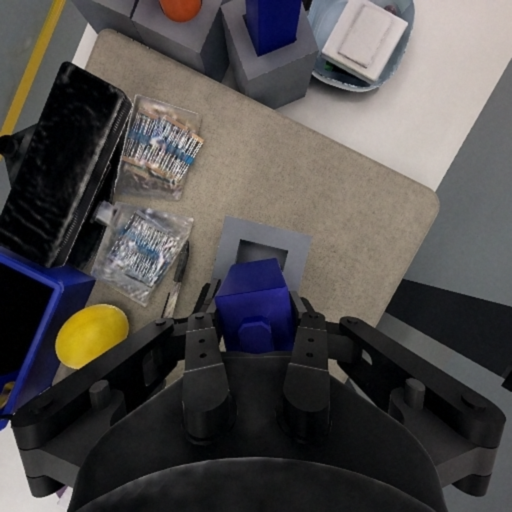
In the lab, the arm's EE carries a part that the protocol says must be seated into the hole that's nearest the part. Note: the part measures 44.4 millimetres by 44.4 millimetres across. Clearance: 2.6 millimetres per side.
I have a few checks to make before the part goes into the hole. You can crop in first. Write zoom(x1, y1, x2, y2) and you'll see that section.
zoom(170, 220, 360, 410)
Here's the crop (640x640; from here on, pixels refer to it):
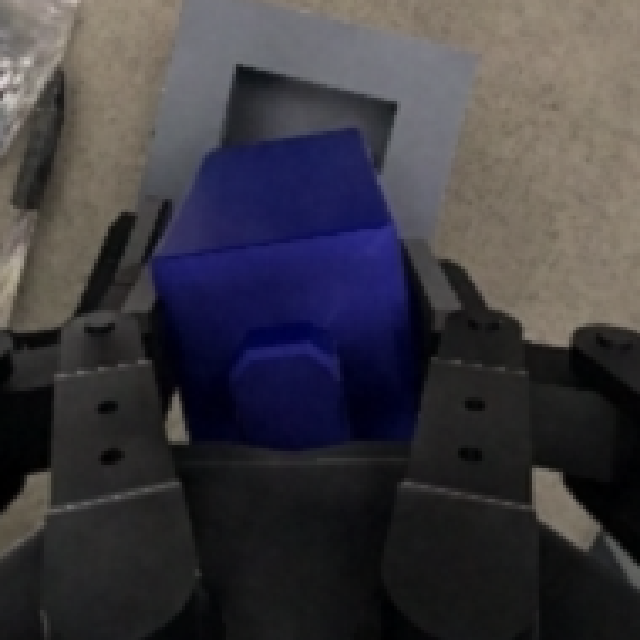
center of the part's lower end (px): x=295, y=211
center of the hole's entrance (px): x=297, y=164
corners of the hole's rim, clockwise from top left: x=235, y=62, x=399, y=102, x=358, y=263, x=197, y=224
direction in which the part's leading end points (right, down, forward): [0.02, -0.21, 0.98]
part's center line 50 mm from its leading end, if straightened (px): x=292, y=256
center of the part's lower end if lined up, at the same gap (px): x=297, y=166
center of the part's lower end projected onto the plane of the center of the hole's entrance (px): x=295, y=207
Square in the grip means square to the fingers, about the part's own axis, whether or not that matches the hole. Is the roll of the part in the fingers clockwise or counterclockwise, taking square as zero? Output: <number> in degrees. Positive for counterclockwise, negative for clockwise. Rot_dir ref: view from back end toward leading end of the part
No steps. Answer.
+9
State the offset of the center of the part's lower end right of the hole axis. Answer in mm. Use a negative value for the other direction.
-0.7
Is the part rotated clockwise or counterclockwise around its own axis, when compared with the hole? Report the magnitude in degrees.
counterclockwise, 23°
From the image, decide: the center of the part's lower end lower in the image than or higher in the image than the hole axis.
lower
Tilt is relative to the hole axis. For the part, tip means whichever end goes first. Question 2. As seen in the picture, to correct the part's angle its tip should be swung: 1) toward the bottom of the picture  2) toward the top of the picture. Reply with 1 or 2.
1
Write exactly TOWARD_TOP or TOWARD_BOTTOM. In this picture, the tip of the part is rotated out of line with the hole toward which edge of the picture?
TOWARD_TOP
